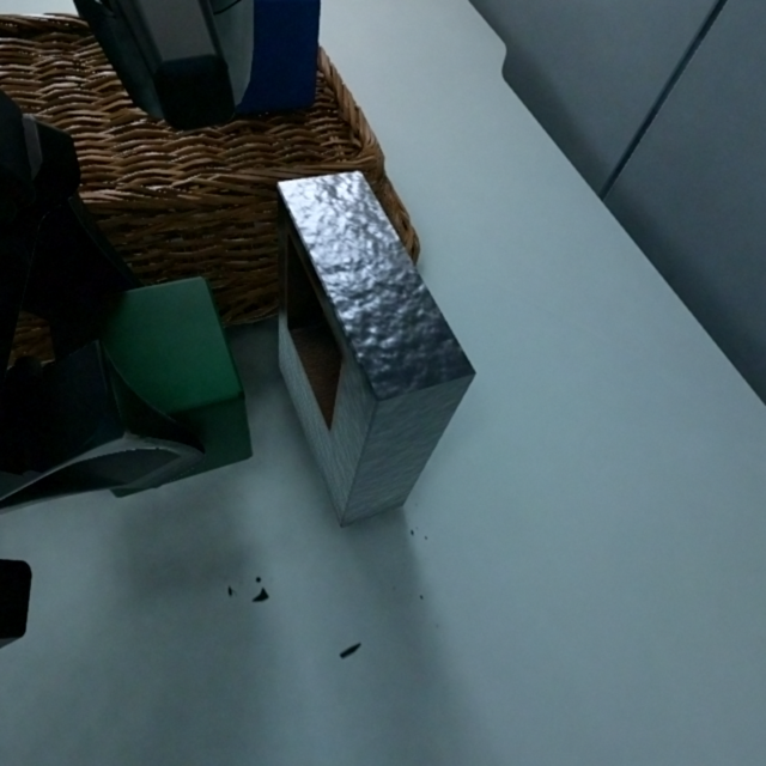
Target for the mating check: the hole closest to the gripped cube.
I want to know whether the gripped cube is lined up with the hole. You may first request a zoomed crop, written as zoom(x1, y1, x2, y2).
zoom(0, 100, 430, 530)
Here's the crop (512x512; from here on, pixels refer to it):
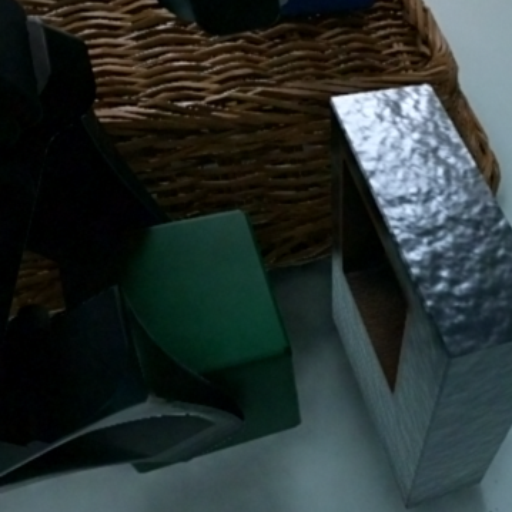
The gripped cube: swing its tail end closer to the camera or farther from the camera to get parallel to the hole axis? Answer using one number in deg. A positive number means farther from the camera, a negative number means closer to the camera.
-1
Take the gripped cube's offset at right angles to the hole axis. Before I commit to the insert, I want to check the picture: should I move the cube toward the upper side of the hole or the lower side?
Move it toward the upper side in the picture.
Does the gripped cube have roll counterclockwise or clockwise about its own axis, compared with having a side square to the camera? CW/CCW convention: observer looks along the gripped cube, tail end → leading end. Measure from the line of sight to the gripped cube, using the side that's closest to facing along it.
counterclockwise
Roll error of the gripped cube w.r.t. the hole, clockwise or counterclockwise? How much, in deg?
clockwise, 2°
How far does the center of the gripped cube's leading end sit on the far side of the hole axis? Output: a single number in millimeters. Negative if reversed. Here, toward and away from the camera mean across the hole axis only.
11
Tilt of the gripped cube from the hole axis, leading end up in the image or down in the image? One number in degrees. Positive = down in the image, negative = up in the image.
0
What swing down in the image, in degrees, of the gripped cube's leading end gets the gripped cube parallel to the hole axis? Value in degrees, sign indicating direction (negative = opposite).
0
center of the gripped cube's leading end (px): (276, 322)
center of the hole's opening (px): (369, 283)
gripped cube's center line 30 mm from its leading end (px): (171, 348)
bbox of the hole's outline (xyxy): [342, 156, 408, 397]
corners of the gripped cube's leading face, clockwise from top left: (246, 205), (292, 351), (303, 426), (264, 301)
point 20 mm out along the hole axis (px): (303, 299)
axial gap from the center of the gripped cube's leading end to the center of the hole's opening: 28 mm
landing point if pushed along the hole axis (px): (365, 300)
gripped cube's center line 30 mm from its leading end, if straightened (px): (171, 348)
